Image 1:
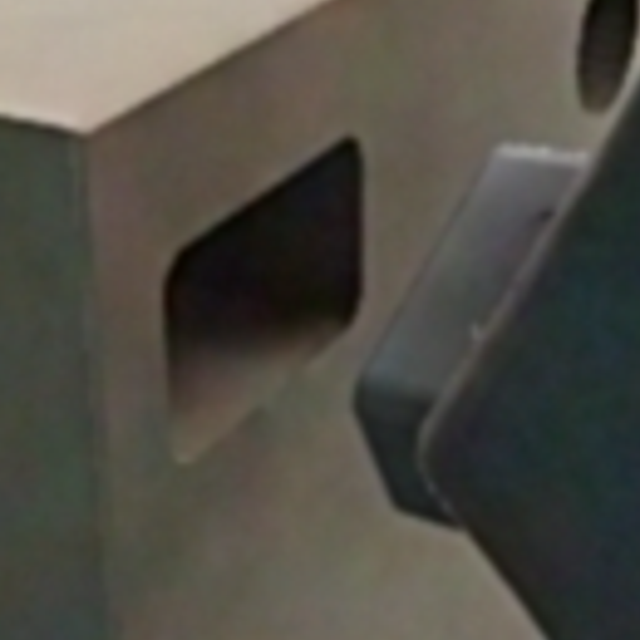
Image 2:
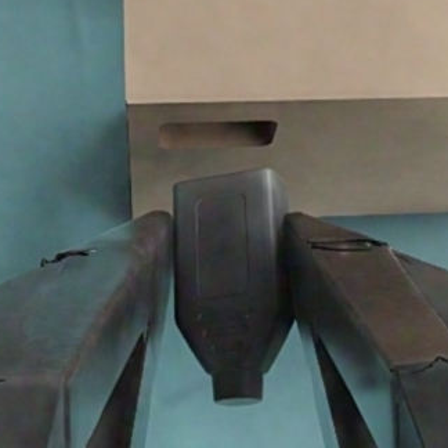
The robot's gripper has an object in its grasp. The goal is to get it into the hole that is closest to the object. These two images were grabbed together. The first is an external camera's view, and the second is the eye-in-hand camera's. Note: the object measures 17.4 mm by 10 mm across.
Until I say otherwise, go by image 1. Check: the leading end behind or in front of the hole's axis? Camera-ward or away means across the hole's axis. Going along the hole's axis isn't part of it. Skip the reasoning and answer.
behind

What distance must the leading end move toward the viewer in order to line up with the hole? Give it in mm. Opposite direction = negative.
1.7

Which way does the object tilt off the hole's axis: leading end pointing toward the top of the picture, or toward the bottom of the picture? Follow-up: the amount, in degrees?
down, 1 degree

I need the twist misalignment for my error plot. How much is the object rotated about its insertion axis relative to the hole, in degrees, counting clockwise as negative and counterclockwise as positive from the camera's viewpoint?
25°

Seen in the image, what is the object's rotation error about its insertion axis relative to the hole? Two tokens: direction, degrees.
anticlockwise 25

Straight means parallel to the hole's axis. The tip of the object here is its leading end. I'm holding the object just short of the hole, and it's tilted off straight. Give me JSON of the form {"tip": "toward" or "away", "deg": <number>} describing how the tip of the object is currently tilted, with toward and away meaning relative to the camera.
{"tip": "away", "deg": 2}
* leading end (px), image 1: (440, 323)
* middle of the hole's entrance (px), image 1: (272, 292)
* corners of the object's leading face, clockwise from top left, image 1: (492, 128), (530, 262), (387, 522), (333, 395)
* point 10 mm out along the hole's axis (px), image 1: (460, 341)
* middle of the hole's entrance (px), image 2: (217, 135)
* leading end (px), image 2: (230, 182)
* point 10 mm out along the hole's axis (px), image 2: (220, 192)
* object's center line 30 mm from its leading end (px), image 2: (237, 367)
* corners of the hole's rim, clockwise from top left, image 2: (159, 123), (279, 120), (271, 146), (158, 149)
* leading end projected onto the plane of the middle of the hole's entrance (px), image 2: (227, 135)
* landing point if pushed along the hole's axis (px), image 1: (289, 285)

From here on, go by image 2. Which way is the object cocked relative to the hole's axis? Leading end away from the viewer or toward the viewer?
away

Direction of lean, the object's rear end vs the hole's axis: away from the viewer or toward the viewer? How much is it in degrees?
toward, 3 degrees
